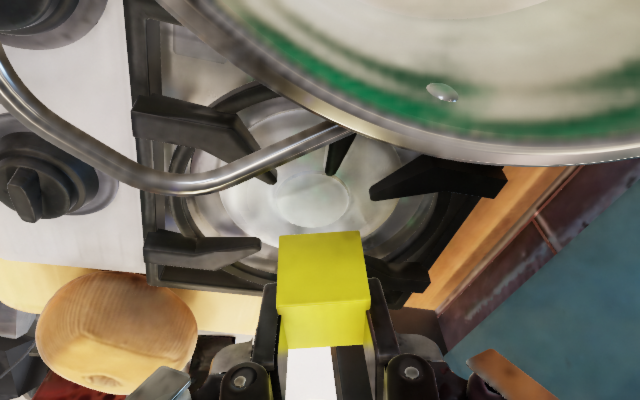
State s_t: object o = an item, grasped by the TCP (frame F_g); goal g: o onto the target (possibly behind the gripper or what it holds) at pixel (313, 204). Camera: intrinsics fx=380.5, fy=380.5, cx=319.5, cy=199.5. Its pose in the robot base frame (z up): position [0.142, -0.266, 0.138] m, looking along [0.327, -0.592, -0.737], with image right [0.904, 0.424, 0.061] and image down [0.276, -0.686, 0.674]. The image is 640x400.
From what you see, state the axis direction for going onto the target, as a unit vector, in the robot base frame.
[0.00, 0.00, -1.00]
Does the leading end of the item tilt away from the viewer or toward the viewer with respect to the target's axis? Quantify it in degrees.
toward, 1 degree
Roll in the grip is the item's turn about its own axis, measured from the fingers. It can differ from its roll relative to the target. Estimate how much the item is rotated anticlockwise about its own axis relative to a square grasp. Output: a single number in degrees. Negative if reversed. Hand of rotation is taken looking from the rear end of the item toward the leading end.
+1
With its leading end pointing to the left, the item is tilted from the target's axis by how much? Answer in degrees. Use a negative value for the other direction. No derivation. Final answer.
-1
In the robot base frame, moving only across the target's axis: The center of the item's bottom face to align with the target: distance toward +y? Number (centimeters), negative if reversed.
+0.5
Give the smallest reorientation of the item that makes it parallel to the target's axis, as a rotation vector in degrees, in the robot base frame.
[-1, 0, 0]
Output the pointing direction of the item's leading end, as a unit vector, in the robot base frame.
[0.01, 0.02, -1.00]
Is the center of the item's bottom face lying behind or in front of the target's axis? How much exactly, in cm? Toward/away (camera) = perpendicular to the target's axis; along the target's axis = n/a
behind, 0.7 cm
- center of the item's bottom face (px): (321, 257)
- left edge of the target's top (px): (277, 207)
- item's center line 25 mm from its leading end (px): (324, 315)
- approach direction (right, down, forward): [-0.06, -0.67, 0.74]
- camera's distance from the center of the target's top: 15.9 cm
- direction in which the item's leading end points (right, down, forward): [-0.05, -0.69, 0.73]
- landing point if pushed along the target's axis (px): (317, 216)
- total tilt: 1 degree
